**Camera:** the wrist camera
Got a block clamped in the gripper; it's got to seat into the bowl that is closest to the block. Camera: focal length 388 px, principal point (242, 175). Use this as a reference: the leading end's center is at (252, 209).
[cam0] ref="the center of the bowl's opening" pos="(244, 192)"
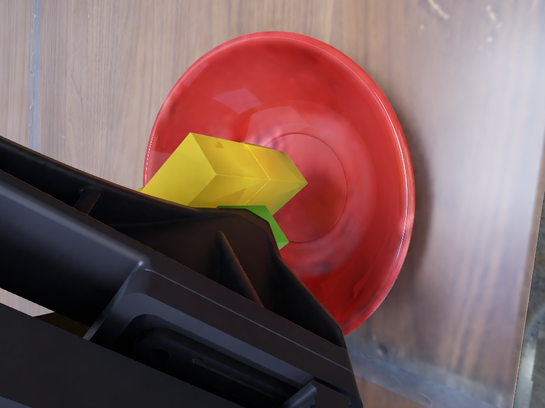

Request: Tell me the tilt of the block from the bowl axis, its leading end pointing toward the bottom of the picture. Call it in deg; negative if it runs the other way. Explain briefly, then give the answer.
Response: Leading end at (252, 209)
10 mm back along its center line: (240, 209)
If it were straight, that would be at (240, 211)
The difference has a component of 1.6 px toward the top of the picture
At about 2.11 px/mm, that's 1.6 / 2.11 = 0.8 mm
Its rear end leans asin(0.8 / 10) = 5° that way, so its leading end points toward the bottom of the picture
So: 5
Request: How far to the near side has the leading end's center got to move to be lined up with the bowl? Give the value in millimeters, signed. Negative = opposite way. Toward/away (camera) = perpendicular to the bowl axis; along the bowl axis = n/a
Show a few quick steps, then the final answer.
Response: Leading end at (252, 209), bowl at (244, 192)
Gap along the axis ≈ 3.7 mm
Pushed straight in, it lands at (256, 208)
Its miss has a component of 9.8 px to the near side
Scale that way ≈ 1.61 px/mm
Offset = 9.8 / 1.61 = 6.1 mm
So: -6.1
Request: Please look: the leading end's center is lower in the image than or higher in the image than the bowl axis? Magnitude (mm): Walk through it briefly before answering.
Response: Leading end at (252, 209), bowl at (244, 192)
Gap along the axis ≈ 3.7 mm
Pushed straight in, it lands at (256, 208)
Its miss has a component of 17.5 px toward the bottom of the picture
Scale that way ≈ 1.97 px/mm
Offset = 17.5 / 1.97 = 8.9 mm
So: lower, 8.9 mm
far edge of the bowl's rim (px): (146, 205)
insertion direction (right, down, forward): [0.59, -0.02, 0.81]
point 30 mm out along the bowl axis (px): (205, 195)
